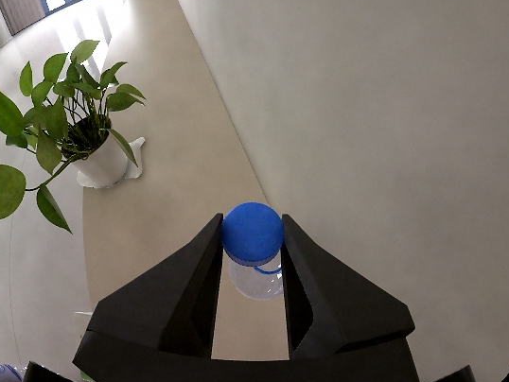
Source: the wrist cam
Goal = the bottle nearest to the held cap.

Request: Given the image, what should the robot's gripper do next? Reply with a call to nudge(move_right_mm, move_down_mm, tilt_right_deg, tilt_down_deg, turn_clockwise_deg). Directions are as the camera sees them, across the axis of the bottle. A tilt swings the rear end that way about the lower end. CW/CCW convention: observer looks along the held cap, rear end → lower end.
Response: nudge(14.9, -3.8, 1, 0, 0)
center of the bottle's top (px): [270, 251]
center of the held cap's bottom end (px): [251, 237]
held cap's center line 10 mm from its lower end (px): [252, 231]
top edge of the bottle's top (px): [270, 234]
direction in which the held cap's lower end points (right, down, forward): [-0.01, 0.58, 0.82]
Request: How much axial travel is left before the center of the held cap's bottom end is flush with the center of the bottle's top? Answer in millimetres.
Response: Unclear when looking along the axis: probably 49 to 67 mm. A side view would settle it.
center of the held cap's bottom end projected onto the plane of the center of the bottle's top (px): [249, 257]
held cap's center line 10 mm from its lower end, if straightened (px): [252, 231]
